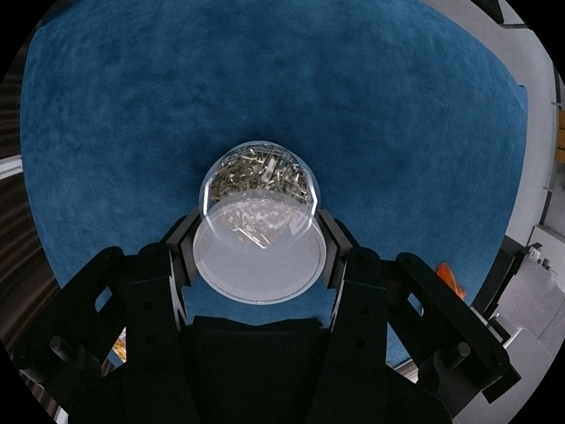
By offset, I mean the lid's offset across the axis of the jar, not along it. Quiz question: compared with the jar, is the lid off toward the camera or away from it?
Away from it
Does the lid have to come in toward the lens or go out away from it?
in
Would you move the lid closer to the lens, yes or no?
Yes
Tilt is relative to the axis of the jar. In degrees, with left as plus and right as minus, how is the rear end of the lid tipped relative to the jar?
+3.9°
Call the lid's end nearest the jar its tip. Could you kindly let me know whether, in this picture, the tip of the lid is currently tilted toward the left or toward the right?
The tip is tilted toward the right.
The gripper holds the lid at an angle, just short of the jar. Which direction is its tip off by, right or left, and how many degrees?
Right, 3.9 degrees
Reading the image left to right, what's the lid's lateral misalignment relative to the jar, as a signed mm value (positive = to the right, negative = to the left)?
-1.6 mm
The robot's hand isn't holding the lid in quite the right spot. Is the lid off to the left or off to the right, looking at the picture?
It's off to the left.
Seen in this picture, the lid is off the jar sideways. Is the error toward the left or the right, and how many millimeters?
Toward the left, 1.6 mm
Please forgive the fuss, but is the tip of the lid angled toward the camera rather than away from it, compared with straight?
Yes
